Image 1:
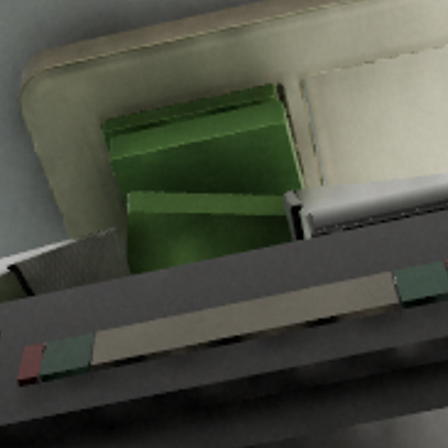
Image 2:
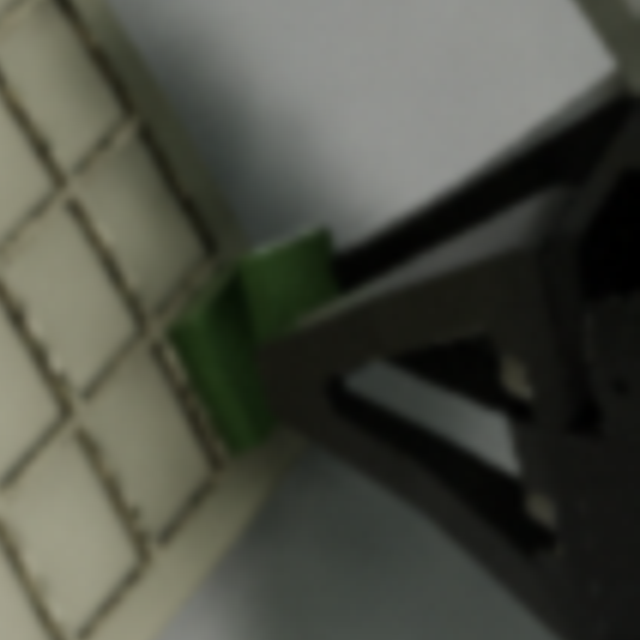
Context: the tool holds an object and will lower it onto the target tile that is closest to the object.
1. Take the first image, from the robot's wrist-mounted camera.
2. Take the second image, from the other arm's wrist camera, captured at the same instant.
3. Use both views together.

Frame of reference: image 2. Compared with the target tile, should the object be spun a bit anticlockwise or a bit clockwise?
anticlockwise
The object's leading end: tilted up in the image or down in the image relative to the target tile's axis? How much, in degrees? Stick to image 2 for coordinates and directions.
up, 9 deg
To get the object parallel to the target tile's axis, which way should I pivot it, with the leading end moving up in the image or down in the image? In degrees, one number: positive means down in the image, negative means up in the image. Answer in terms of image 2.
9
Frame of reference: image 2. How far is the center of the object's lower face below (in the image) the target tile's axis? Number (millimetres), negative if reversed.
-3
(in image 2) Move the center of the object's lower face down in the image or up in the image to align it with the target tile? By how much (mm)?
down, 3 mm
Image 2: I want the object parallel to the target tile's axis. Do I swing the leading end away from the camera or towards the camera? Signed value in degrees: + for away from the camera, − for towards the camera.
1
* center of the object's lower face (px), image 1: [216, 271]
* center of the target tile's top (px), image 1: [217, 208]
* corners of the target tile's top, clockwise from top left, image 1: [107, 159], [286, 120], [320, 255], [154, 288]
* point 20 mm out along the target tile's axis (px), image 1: [222, 305]
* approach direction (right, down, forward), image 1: [-0.02, -0.67, 0.74]
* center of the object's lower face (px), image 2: [289, 316]
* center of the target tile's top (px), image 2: [257, 348]
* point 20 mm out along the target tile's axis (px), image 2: [336, 319]
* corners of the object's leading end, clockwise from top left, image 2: [236, 258], [307, 229], [339, 371], [270, 406]
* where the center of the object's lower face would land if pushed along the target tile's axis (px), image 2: [252, 330]
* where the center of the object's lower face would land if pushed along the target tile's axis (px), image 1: [213, 225]
